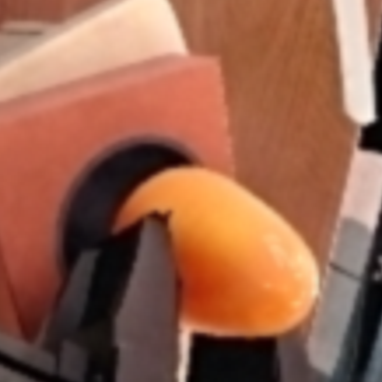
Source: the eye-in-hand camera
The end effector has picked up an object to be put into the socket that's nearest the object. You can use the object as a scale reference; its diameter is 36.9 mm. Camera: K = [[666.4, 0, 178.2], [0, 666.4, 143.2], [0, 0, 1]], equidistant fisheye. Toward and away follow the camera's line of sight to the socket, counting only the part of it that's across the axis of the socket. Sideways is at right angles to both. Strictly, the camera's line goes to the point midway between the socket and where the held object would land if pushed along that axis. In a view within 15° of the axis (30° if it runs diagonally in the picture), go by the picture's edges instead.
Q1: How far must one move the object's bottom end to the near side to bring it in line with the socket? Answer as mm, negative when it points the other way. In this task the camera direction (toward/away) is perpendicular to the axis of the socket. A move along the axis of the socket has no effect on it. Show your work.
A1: Leading end at [179, 243], socket at [141, 230]
Gap along the axis ≈ 6.2 mm
Pushed straight in, it lands at [163, 236]
Its miss has a component of 23.0 px to the far side
Scale that way ≈ 3.27 px/mm
Offset = 23.0 / 3.27 = 7.0 mm
So: 7.0

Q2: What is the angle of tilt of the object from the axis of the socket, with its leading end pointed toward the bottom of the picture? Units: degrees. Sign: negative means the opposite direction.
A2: 0

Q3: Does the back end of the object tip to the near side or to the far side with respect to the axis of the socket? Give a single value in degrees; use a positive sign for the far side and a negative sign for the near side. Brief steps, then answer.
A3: If it were straight, the object would be seen about 41° from end-on
It's seen about 32° from end-on
Its back end leans 41 - 32 = 9° to the near side, so its leading end points to the far side
So: -9
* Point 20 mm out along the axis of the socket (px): [193, 255]
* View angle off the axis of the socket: 38°
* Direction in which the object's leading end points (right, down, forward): [-0.49, -0.09, 0.87]
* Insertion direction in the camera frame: [-0.60, -0.16, 0.79]
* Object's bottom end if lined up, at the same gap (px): [156, 237]
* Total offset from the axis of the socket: 7.1 mm
